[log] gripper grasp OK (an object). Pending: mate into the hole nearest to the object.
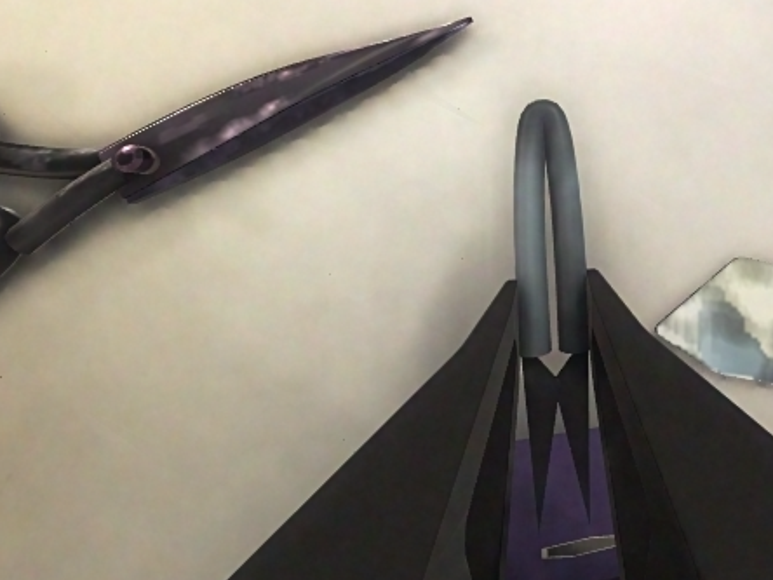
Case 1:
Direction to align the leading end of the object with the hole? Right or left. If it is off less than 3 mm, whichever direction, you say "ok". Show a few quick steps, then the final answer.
Leading end at [564, 528], hole at [583, 546]
Gap along the axis ≈ 2.6 mm
Pushed straight in, it lands at [565, 540]
Its miss has a component of 17.5 px left
Scale that way ≈ 4.04 px/mm
Offset = 17.5 / 4.04 = 4.3 mm
Answer: right

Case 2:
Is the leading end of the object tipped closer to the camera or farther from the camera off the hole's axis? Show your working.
Leading end at [564, 528]
50 mm back along its center line: [553, 318]
If it were straight, that would be at [552, 320]
The difference has a component of 1.5 px farther from the camera
At about 0.98 px/mm, that's 1.5 / 0.98 = 1.5 mm
Its tail end leans asin(1.5 / 50) = 2° that way, so its leading end points closer to the camera
Answer: closer

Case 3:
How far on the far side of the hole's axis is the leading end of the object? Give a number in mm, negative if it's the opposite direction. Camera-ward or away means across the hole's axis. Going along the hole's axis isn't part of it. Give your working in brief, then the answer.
Leading end at [564, 528], hole at [583, 546]
Gap along the axis ≈ 2.6 mm
Pushed straight in, it lands at [565, 540]
Its miss has a component of 8.0 px farther from the camera
Scale that way ≈ 3.32 px/mm
Offset = 8.0 / 3.32 = 2.4 mm
Answer: 2.4
